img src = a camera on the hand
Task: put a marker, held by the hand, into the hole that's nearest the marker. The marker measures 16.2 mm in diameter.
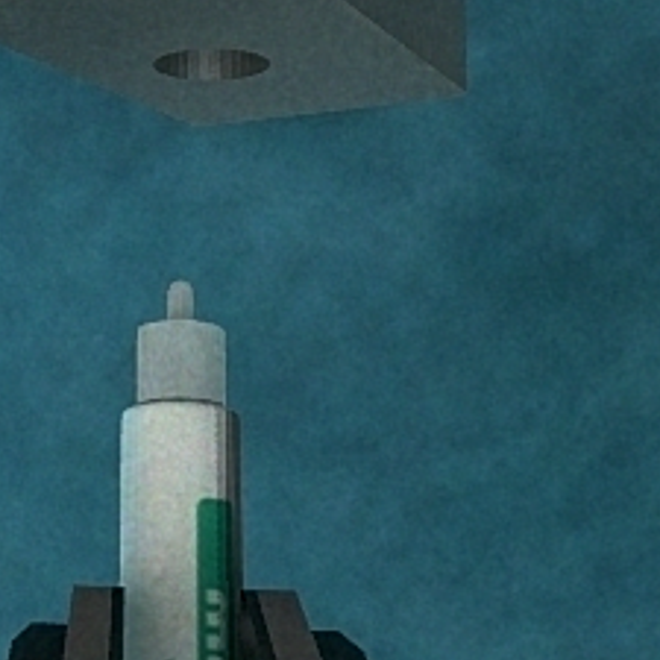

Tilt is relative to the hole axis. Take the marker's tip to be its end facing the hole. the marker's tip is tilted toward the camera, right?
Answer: no

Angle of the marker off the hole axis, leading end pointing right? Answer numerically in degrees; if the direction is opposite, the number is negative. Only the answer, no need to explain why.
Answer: -1

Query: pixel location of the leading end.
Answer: [180, 280]

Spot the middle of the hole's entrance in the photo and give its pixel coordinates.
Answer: [211, 65]

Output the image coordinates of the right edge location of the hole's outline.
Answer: [270, 65]

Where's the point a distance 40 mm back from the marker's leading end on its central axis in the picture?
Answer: [181, 570]

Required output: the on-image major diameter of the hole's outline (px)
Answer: 117 px

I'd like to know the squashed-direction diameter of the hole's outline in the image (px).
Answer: 32 px

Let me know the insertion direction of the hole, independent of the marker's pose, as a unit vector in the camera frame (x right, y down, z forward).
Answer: [0.03, -0.99, 0.15]

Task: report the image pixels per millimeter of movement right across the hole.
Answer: 6.8

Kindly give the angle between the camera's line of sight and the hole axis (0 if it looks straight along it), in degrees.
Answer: 74°

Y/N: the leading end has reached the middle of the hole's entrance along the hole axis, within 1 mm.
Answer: No

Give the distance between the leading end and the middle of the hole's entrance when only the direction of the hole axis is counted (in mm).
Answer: 32.4 mm

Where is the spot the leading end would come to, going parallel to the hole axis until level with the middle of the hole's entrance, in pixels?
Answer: [183, 62]

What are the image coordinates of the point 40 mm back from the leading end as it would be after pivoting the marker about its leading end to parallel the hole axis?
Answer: [176, 568]

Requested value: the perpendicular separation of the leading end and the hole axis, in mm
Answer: 4.4 mm
